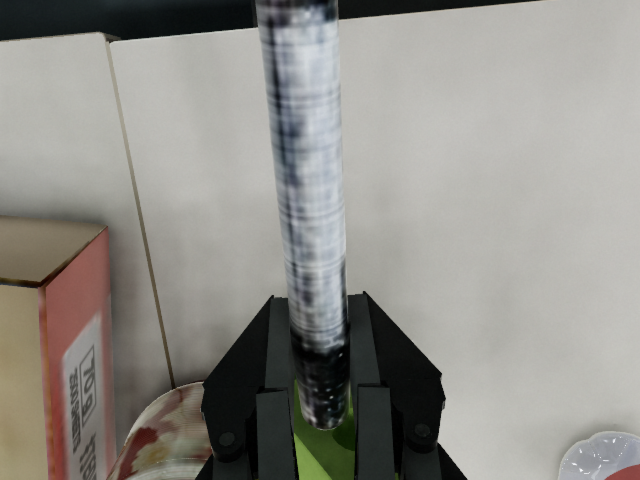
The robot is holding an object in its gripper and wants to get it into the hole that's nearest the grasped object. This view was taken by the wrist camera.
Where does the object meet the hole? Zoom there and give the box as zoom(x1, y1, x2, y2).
zoom(170, 230, 420, 480)
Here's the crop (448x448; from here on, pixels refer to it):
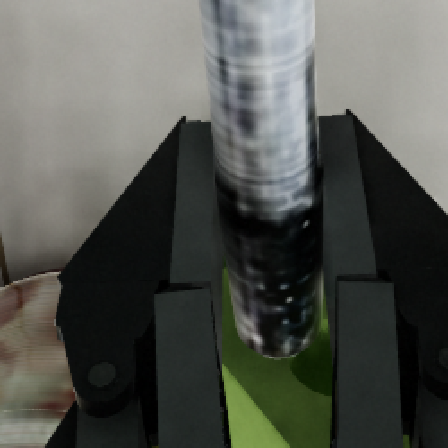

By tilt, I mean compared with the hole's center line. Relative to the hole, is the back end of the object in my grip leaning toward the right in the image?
No

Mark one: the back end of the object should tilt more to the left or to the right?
right

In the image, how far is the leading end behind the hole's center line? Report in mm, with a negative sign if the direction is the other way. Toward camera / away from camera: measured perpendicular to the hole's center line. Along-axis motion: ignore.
-4.2

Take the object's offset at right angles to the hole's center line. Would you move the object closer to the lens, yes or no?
No

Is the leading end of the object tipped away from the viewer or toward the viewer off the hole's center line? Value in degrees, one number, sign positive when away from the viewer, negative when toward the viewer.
2

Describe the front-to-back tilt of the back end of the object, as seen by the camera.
Leaning toward the camera
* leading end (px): (279, 330)
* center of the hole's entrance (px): (332, 356)
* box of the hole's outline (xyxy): [286, 319, 378, 396]
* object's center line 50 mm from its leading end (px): (265, 132)
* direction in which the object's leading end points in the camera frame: [0.05, 0.84, 0.55]
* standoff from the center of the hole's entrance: 9.4 mm
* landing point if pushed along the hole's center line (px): (274, 361)
